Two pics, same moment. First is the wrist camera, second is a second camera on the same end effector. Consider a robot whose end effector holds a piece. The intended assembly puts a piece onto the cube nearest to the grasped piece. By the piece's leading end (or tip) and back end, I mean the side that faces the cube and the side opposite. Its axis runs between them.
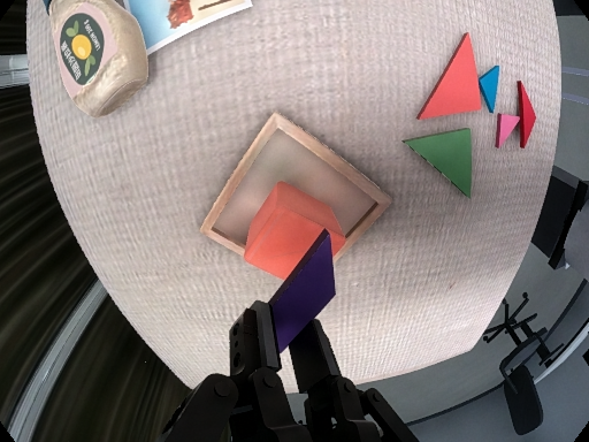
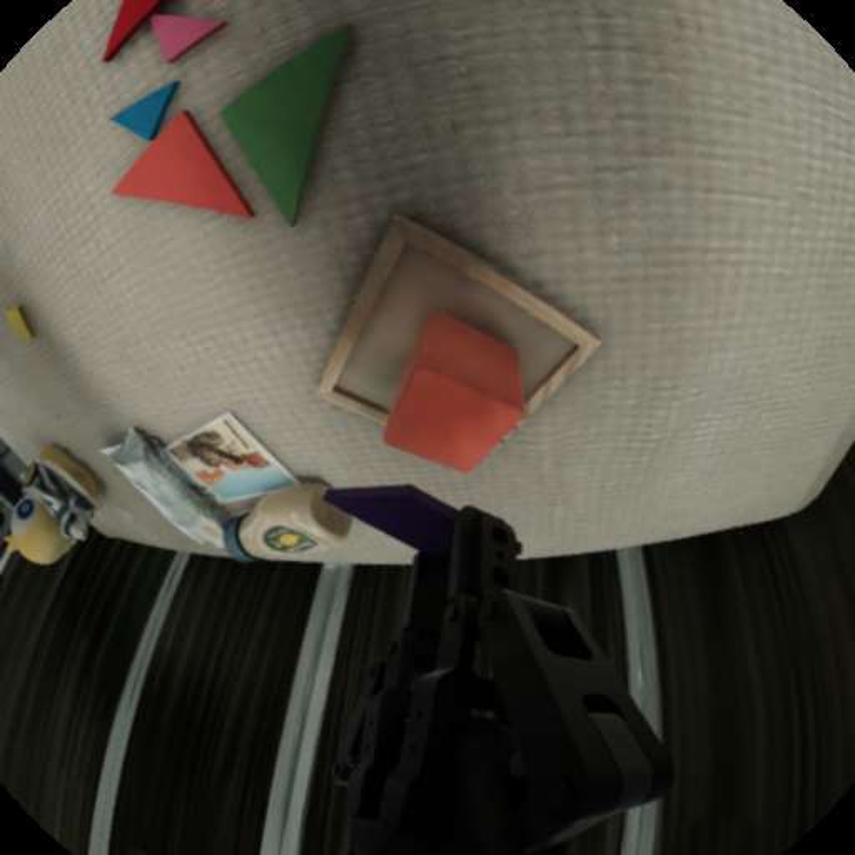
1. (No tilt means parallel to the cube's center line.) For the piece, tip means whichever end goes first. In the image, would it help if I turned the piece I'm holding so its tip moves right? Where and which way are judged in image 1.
Yes

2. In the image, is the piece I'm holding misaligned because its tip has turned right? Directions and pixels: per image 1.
No

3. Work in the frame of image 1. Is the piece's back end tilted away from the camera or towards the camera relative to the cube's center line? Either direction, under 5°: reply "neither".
neither

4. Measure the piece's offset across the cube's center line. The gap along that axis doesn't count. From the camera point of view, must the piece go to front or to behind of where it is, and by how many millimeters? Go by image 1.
To behind, 5.8 mm

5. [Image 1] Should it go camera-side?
No.
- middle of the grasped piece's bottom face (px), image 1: [298, 298]
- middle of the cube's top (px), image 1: [294, 252]
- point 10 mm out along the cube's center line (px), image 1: [294, 261]
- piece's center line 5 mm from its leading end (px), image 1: [300, 304]
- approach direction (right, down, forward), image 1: [-0.04, -0.48, 0.88]
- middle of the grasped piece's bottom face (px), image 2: [424, 518]
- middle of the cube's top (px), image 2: [447, 430]
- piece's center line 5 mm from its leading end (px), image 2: [421, 527]
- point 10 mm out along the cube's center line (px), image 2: [446, 446]
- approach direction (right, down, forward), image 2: [0.10, -0.71, 0.69]
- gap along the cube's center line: 47.3 mm
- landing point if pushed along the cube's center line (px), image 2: [435, 430]
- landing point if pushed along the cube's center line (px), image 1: [294, 245]

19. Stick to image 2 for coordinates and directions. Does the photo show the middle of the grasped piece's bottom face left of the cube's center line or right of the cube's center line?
left

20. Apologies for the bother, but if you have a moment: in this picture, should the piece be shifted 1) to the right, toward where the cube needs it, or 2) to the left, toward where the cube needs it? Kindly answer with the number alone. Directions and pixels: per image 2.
1

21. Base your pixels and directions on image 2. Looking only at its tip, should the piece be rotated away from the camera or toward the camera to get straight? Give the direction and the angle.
Toward the camera, 10.4°

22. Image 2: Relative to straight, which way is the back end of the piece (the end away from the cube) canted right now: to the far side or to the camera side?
Camera side
